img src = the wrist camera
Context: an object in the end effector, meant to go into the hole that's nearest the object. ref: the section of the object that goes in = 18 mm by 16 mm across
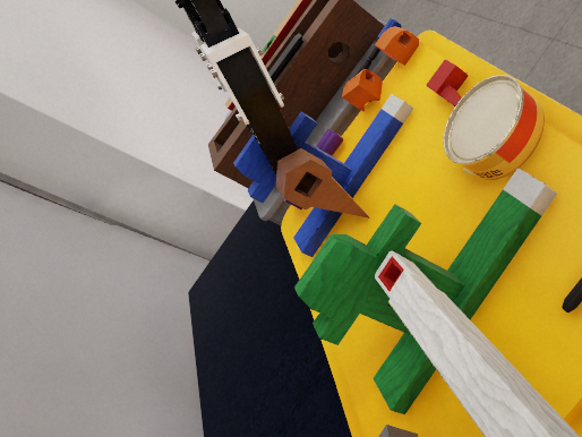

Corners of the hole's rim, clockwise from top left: (306, 171), (322, 180), (310, 198), (294, 190)
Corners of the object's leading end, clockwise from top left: (389, 249), (408, 260), (393, 283), (374, 273)
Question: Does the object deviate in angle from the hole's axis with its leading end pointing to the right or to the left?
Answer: Right
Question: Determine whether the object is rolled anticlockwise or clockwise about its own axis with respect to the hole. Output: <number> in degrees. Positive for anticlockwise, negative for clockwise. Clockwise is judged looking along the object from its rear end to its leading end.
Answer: -1
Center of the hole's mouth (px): (308, 185)
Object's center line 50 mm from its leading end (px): (423, 305)
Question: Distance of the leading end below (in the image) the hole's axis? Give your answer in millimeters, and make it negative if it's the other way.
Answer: -16.1
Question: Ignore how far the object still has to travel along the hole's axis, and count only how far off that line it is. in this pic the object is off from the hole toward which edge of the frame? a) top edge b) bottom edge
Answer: a
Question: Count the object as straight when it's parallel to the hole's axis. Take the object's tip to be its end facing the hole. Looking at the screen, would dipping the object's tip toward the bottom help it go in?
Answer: No
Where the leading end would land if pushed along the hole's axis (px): (309, 166)
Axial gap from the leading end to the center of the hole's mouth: 174.4 mm
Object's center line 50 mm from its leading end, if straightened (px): (430, 314)
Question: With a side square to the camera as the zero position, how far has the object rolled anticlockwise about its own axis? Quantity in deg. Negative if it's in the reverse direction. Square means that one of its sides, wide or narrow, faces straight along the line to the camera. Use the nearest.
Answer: 18
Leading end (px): (391, 266)
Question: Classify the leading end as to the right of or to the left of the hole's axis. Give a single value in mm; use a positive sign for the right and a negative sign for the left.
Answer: 1.9
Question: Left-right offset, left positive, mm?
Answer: -1.9 mm
